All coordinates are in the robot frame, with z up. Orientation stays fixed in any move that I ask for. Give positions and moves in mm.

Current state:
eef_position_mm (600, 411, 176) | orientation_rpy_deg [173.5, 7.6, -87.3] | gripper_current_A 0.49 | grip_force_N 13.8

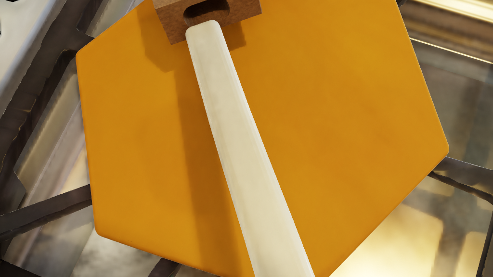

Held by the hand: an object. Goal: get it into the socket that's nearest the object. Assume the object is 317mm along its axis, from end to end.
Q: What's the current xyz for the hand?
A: (600, 411, 176)
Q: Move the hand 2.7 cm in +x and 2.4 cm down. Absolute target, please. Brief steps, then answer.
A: Now at (600, 411, 176)
Move by (27, 0, -24)
x: 600 + 27 = 627
y: 411 + 0 = 411
z: 176 - 24 = 152
So: (627, 411, 152)
